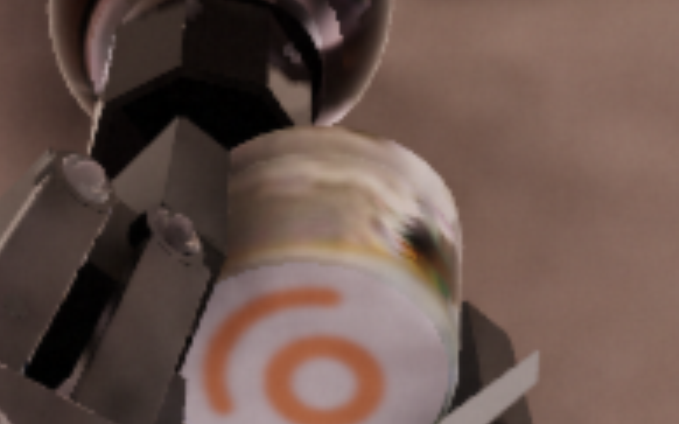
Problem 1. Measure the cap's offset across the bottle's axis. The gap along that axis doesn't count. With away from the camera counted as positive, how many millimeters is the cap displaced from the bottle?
2.1 mm

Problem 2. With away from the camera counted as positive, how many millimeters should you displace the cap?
-2.1 mm

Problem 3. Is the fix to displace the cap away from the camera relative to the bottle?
No

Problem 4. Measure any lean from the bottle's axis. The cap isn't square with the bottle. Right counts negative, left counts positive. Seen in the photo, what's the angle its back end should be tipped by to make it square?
-3.5°

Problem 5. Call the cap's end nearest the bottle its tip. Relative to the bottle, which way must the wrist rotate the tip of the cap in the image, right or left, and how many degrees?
Left, 3.5 degrees

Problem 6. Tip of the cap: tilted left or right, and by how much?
Right by 3.5°

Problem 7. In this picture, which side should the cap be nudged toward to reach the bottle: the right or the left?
It should be nudged toward the left.
